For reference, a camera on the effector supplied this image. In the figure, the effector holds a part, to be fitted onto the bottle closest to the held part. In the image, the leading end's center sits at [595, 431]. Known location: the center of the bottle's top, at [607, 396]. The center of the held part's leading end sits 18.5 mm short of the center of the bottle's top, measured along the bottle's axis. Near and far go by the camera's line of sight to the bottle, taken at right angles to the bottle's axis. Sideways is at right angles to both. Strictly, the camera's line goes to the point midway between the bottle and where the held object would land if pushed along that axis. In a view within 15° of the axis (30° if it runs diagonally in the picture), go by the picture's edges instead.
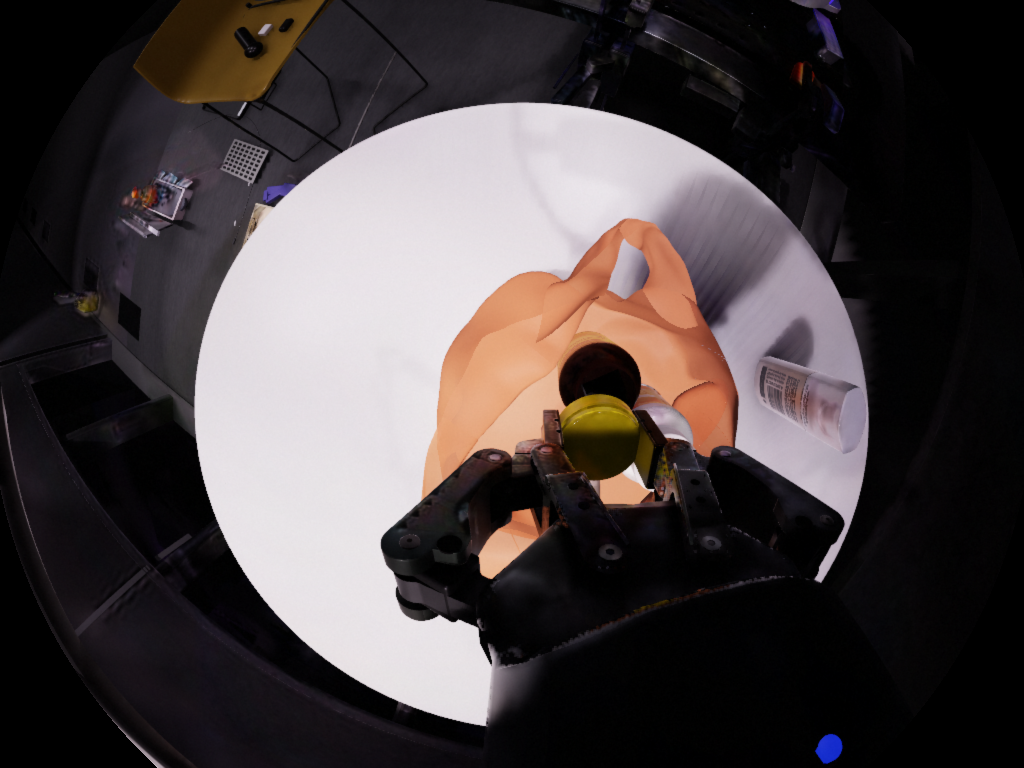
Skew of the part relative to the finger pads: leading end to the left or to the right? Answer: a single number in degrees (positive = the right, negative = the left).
0
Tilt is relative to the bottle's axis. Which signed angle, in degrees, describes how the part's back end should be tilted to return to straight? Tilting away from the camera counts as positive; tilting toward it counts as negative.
-12°
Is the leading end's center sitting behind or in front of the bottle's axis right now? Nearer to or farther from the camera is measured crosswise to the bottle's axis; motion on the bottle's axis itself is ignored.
Behind
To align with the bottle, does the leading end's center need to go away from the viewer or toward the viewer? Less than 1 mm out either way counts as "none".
Toward
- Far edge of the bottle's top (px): [617, 422]
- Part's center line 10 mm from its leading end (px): [598, 443]
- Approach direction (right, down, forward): [0.11, -0.23, 0.97]
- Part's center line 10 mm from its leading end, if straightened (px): [597, 439]
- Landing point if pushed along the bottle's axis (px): [591, 419]
